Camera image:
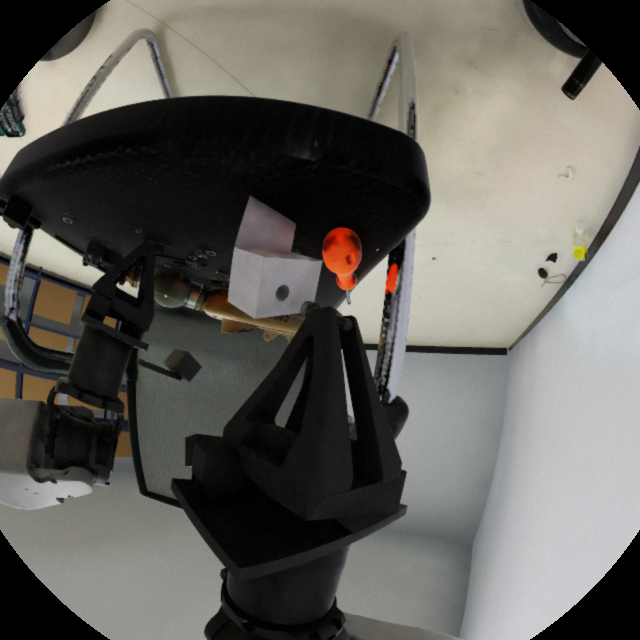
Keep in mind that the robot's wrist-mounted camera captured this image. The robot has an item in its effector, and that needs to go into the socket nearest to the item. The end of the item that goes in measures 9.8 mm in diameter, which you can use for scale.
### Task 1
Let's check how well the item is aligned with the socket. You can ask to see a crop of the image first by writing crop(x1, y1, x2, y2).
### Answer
crop(270, 250, 380, 360)
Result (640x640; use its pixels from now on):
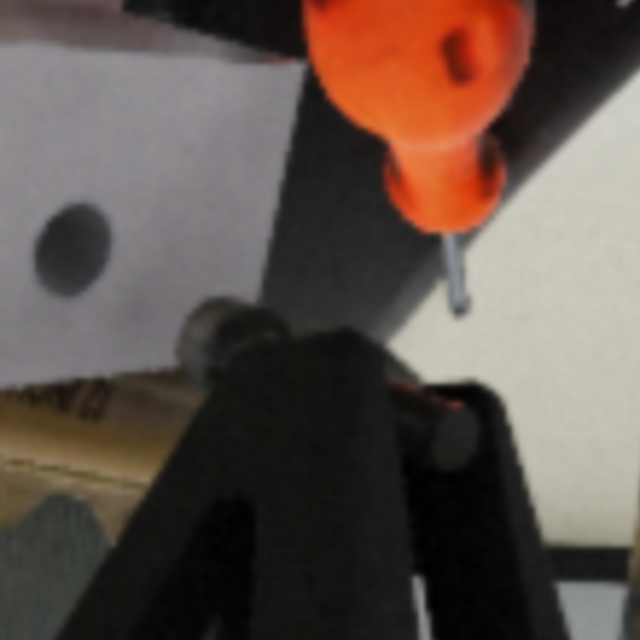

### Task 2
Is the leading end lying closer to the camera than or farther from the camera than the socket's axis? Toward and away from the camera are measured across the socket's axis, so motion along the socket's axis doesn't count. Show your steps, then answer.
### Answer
Leading end at (214, 342), socket at (73, 250)
Gap along the axis ≈ 21.1 mm
Pushed straight in, it lands at (75, 276)
Its miss has a component of 12.3 px farther from the camera
Scale that way ≈ 6.95 px/mm
Offset = 12.3 / 6.95 = 1.8 mm
So: Farther

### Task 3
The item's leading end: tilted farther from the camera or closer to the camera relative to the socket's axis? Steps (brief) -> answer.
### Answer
Leading end at (214, 342)
30 mm back along its center line: (432, 428)
If it were straight, that would be at (461, 461)
The difference has a component of 34.3 px closer to the camera
At about 6.23 px/mm, that's 34.3 / 6.23 = 5.5 mm
Its rear end leans asin(5.5 / 30) = 11° that way, so its leading end points farther from the camera
So: Farther

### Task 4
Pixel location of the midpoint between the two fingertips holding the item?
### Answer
(370, 361)
